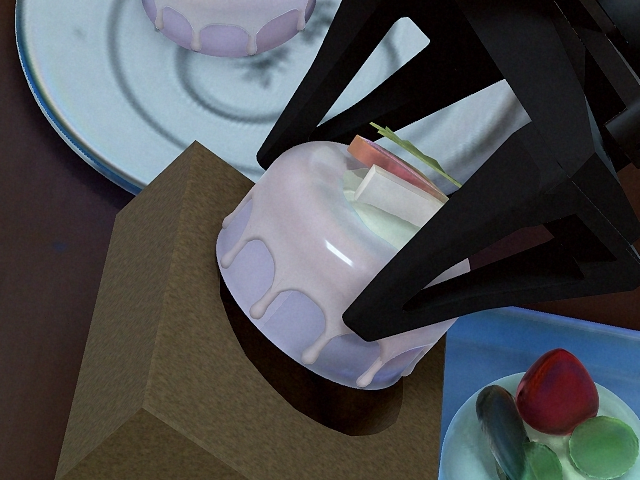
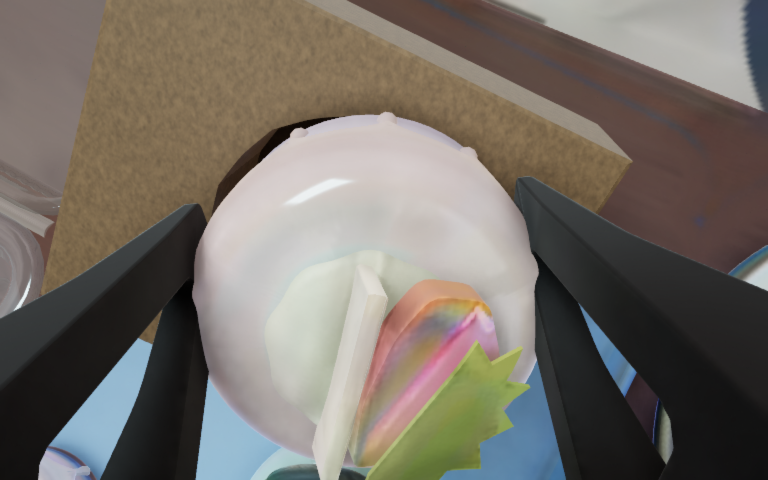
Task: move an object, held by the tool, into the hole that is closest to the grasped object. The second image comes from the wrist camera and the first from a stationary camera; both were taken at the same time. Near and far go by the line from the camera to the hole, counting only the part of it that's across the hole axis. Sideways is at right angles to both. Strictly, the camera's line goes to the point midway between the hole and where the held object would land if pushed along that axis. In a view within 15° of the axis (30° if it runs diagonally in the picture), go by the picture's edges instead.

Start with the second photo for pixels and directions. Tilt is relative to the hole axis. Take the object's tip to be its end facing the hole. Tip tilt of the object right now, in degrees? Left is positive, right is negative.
+6.2°
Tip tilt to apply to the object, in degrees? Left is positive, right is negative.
-6.2°
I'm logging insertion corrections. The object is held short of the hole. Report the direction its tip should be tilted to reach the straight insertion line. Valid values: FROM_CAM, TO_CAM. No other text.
TO_CAM
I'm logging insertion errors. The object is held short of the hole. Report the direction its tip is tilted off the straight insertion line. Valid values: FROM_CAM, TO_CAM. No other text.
FROM_CAM
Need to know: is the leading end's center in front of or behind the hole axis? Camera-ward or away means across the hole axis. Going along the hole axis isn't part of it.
in front
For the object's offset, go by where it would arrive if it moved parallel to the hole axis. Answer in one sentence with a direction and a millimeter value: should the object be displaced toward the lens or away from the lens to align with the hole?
It should be displaced 5 mm away from the lens.
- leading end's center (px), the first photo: (312, 302)
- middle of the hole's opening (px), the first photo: (313, 333)
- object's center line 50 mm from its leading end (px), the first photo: (416, 181)
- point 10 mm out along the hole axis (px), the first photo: (336, 314)
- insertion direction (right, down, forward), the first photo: [-0.65, 0.57, 0.51]
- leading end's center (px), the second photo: (370, 258)
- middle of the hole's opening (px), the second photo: (344, 257)
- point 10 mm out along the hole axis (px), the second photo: (336, 275)
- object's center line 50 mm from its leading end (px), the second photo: (366, 380)
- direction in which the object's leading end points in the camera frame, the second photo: [-0.01, -0.35, 0.94]
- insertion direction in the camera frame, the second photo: [0.13, -0.39, 0.91]
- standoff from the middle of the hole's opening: 5 mm
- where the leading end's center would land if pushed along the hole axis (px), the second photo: (373, 249)
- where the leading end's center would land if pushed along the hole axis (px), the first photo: (301, 311)
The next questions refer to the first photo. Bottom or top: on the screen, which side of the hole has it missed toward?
top
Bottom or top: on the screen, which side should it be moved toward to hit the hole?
bottom
